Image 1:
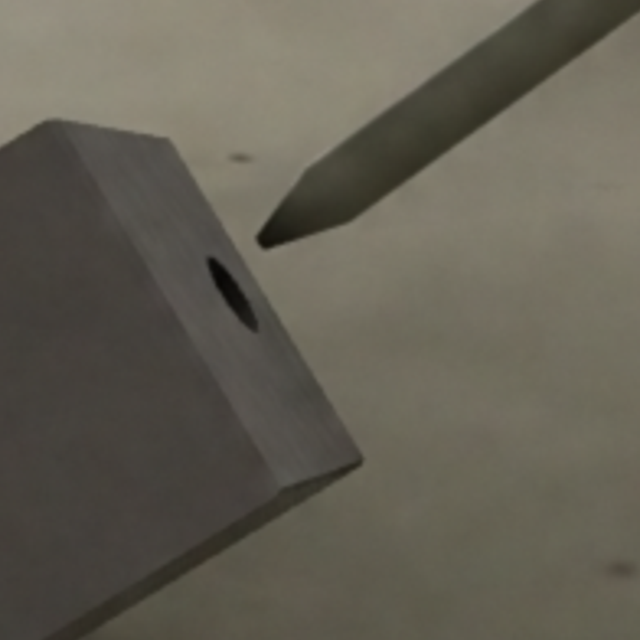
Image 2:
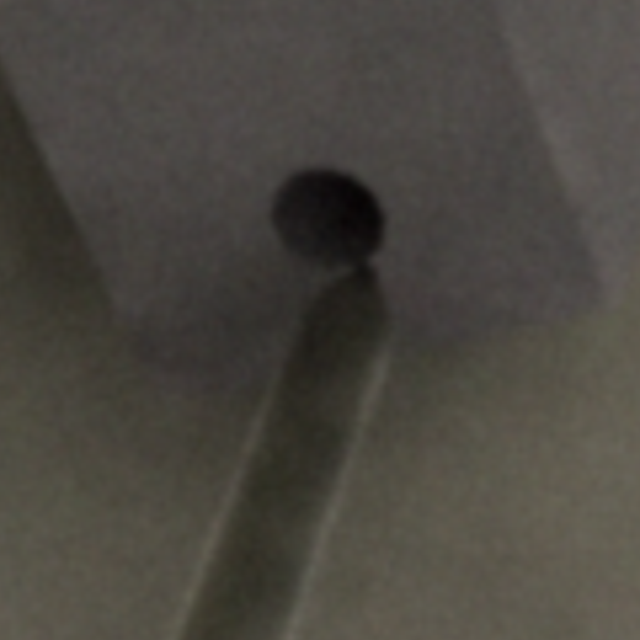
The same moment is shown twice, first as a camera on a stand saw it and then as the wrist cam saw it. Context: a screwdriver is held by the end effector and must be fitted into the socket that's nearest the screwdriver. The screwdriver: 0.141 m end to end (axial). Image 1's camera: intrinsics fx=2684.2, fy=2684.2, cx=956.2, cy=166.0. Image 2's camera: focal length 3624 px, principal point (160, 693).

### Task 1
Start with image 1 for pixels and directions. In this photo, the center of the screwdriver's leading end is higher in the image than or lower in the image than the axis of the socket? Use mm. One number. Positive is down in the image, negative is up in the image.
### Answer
-2.0
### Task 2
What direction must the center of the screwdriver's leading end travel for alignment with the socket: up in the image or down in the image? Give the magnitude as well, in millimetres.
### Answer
down, 2.0 mm
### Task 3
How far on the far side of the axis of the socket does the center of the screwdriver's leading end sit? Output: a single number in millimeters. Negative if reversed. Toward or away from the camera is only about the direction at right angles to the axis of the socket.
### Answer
2.3
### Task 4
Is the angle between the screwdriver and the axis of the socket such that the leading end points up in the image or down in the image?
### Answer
down
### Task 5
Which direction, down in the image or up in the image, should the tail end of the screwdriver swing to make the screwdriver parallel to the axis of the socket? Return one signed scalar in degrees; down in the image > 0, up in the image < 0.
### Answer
5
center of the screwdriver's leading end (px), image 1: (260, 243)
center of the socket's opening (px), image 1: (232, 294)
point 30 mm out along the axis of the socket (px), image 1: (601, 69)
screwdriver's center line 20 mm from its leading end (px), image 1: (490, 77)
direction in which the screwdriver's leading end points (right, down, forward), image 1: [-0.81, 0.59, -0.01]
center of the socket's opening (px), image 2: (327, 219)
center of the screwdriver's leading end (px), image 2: (366, 272)
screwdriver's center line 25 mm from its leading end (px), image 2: (272, 528)
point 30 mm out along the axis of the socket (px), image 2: (170, 542)
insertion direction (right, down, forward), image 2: [0.28, -0.61, 0.74]
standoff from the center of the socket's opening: 3.0 mm
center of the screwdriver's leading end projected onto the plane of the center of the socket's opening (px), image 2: (380, 243)
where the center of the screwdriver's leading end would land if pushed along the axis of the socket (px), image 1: (223, 266)
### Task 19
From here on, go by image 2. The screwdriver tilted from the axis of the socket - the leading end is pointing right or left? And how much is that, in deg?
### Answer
left, 2°
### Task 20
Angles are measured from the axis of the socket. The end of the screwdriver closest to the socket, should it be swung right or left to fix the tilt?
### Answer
It should be swung right.
